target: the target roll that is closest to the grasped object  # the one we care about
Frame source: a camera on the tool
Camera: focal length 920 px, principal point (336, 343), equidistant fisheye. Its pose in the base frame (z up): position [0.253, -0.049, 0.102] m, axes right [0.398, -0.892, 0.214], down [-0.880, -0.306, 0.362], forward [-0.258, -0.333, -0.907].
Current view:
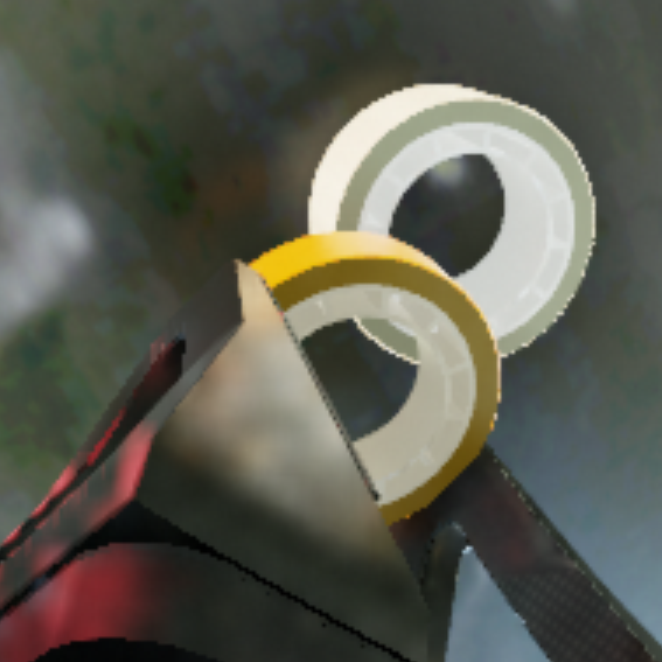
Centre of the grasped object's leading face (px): (337, 369)
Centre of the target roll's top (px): (470, 237)
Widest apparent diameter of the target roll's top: 281 px
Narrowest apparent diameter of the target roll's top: 253 px
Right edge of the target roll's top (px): (596, 232)
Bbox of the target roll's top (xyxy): [331, 95, 596, 368]
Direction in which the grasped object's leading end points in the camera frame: [-0.22, -0.37, 0.90]
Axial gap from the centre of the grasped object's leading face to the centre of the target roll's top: 1.0 mm
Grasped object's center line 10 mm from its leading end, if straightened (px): (352, 397)
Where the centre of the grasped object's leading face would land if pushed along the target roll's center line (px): (335, 366)
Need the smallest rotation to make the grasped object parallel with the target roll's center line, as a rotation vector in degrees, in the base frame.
[0, 0, 0]
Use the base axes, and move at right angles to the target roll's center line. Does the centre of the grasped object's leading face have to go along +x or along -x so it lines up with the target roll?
+x
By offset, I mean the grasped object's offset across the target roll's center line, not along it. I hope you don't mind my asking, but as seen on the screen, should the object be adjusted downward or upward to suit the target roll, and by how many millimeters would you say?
Upward, 18.8 mm
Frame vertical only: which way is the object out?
Toward the bottom
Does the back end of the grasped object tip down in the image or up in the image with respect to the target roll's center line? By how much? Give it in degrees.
0°
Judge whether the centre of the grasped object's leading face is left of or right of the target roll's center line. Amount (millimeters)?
Left, 20.3 mm
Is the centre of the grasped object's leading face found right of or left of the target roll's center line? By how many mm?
Left, 20.3 mm
